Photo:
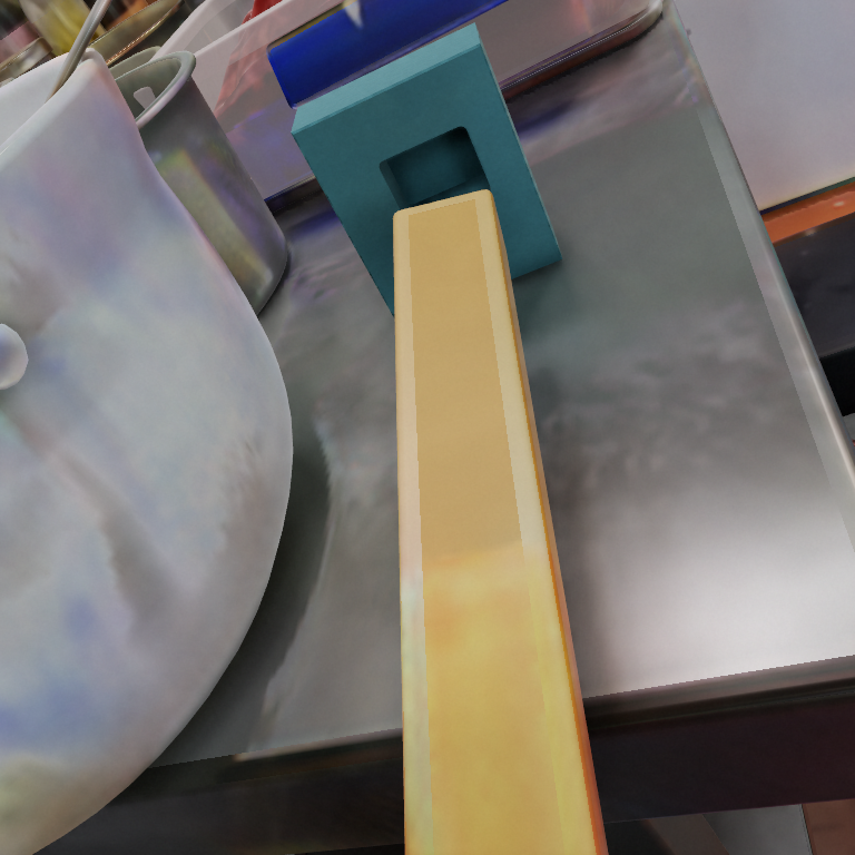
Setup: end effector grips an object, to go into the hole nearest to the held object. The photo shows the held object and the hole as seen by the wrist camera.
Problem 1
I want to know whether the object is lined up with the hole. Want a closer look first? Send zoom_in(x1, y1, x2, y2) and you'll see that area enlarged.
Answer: zoom_in(180, 70, 680, 570)
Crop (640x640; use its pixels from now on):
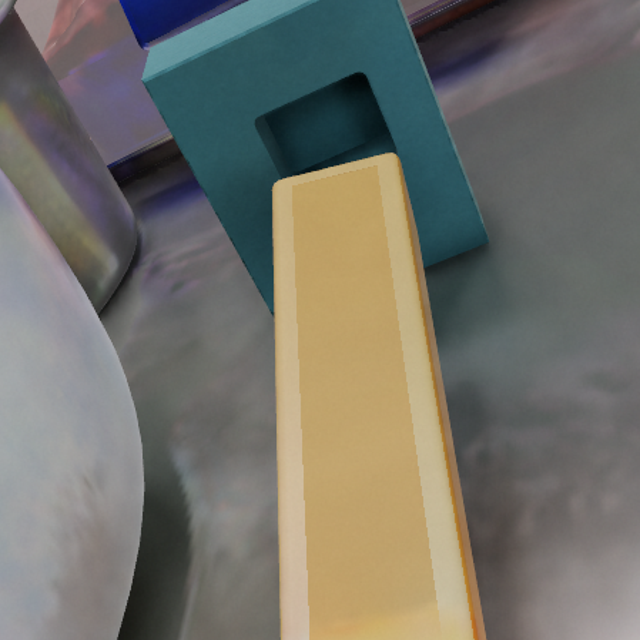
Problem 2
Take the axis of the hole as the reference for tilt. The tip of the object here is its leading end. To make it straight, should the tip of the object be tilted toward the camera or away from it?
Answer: The tip should be tilted 9° away from the camera.
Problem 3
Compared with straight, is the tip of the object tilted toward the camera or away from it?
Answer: The tip is tilted 9° toward the camera.
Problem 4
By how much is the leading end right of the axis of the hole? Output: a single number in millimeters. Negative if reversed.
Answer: 3
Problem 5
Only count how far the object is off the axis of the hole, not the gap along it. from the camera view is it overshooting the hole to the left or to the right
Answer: to the right
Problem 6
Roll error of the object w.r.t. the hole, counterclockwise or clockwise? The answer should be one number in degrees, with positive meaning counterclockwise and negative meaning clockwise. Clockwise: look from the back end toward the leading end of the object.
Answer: -9
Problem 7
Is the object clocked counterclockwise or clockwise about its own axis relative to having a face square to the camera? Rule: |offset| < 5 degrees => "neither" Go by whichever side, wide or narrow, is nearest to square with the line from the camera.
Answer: Counterclockwise
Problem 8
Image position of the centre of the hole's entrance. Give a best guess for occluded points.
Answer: (326, 138)
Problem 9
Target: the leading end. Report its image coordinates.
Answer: (345, 205)
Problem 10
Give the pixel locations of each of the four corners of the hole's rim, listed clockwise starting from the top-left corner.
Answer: (251, 119), (363, 69), (400, 156), (293, 202)
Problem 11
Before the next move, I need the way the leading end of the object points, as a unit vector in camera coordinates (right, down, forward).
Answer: [-0.04, -0.75, 0.66]
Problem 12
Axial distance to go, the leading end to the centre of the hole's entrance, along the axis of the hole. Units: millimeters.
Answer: 34 mm
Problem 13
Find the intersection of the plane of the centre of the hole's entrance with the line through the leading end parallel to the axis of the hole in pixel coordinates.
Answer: (338, 137)
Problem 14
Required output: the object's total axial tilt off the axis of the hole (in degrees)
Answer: 9 degrees
